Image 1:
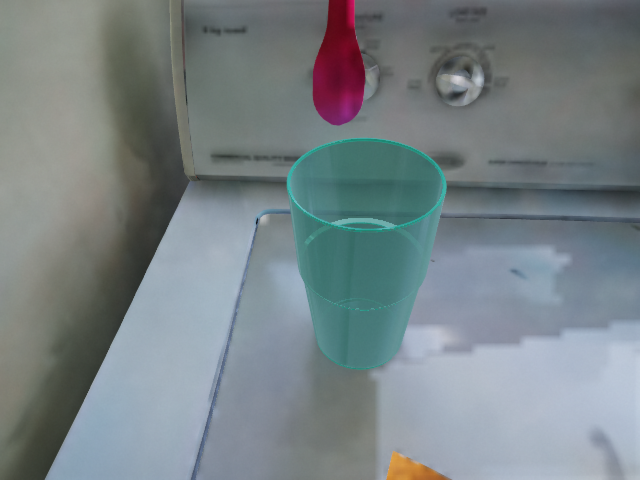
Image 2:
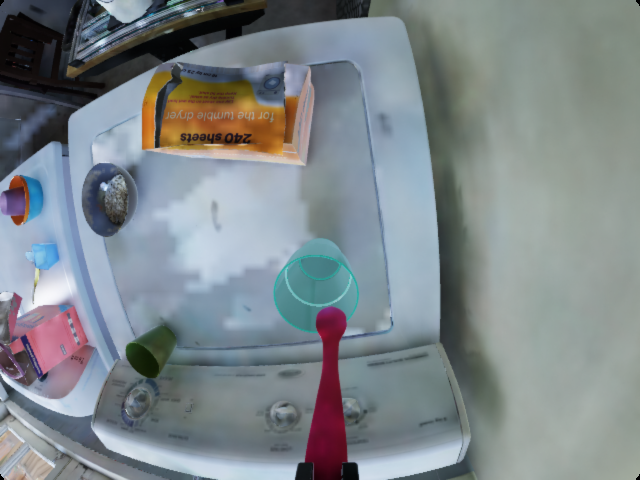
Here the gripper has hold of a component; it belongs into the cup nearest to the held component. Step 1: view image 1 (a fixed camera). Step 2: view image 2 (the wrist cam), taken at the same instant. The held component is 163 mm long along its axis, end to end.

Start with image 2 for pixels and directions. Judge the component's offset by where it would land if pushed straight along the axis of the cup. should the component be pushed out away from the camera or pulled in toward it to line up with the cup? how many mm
pushed out away from the camera, 5 mm

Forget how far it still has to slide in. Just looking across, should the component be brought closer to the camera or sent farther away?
farther away

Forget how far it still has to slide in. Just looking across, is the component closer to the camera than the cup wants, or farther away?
closer

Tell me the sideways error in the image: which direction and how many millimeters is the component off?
Right, 15 mm

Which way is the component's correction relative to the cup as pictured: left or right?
Left

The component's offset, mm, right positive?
15 mm

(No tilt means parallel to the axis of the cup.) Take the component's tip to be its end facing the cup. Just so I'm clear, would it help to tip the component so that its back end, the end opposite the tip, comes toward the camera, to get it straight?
Yes

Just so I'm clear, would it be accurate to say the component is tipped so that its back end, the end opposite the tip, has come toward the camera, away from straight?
No

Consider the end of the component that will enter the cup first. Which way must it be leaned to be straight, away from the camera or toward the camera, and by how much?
Away from the camera, 7°
